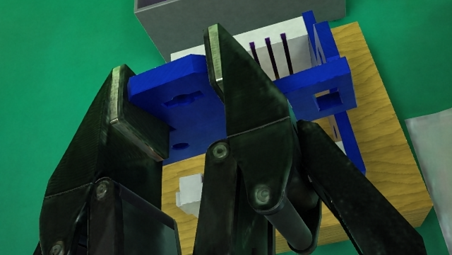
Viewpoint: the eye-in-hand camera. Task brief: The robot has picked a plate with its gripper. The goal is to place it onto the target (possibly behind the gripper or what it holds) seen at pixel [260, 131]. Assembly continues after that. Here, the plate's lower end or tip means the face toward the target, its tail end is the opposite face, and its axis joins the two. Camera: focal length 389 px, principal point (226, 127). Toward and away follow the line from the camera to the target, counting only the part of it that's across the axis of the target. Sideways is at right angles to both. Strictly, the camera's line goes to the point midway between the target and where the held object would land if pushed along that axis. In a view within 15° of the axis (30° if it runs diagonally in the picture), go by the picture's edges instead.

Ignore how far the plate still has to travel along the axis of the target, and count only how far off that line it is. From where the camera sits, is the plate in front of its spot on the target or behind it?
in front
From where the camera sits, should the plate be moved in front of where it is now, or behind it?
behind
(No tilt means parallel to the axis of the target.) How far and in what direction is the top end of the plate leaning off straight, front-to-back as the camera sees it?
7.6° toward the camera
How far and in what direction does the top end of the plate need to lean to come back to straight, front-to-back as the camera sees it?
7.6° away from the camera
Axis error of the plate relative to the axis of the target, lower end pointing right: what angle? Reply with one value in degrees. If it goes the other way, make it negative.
9.3
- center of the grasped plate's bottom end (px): (238, 136)
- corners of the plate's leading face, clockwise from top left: (139, 161), (353, 93), (357, 107), (140, 173)
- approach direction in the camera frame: [0.27, 0.47, 0.84]
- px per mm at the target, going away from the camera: 1.5
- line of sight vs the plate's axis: 25.2 deg
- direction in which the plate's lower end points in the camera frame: [0.36, 0.29, 0.89]
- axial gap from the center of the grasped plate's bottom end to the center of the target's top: 57 mm
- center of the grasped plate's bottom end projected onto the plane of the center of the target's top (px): (263, 182)
